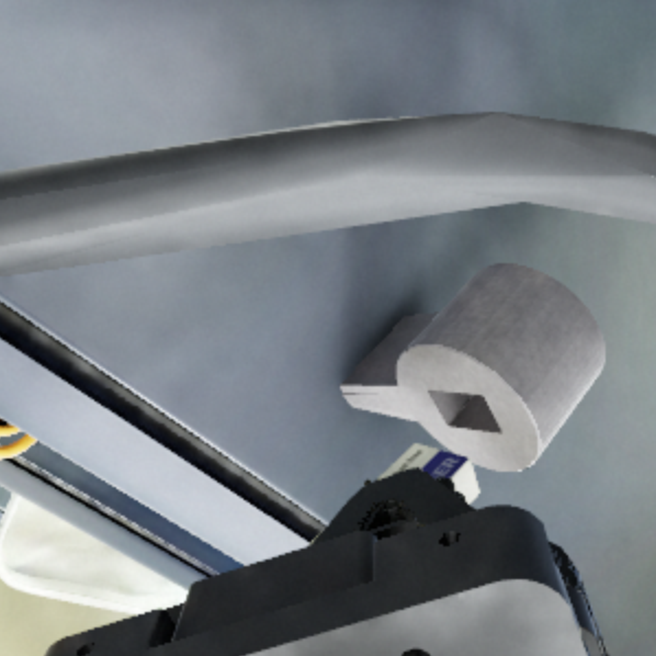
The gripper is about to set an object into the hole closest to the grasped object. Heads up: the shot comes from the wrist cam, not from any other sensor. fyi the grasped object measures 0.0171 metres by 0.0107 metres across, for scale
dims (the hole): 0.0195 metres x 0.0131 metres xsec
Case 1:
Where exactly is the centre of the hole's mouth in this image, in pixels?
(464, 411)
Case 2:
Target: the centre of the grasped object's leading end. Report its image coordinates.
(447, 466)
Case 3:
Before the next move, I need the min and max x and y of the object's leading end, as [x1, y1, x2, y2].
[414, 441, 481, 493]
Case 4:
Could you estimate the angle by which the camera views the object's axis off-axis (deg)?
56.6
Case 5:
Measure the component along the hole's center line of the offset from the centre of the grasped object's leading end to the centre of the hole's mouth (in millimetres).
19.8
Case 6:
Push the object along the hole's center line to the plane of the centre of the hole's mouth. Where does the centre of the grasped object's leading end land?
(491, 411)
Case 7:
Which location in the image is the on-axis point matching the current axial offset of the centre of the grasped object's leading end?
(420, 464)
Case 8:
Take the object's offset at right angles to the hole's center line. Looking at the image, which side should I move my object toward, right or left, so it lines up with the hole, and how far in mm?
Left, 5.3 mm
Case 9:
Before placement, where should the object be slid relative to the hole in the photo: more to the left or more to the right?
It should be slid more to the left.
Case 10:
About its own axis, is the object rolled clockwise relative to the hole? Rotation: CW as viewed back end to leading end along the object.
yes
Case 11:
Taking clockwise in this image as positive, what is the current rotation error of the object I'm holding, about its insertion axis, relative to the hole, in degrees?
+7.9°
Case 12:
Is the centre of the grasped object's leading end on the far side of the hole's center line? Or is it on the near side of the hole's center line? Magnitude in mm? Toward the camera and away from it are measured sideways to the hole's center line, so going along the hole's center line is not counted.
8.2 mm to the near side
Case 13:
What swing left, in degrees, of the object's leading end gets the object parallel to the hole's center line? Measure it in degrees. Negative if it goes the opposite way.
5.1
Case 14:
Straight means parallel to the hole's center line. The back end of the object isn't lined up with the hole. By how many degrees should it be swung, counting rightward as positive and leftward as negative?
+5.1°
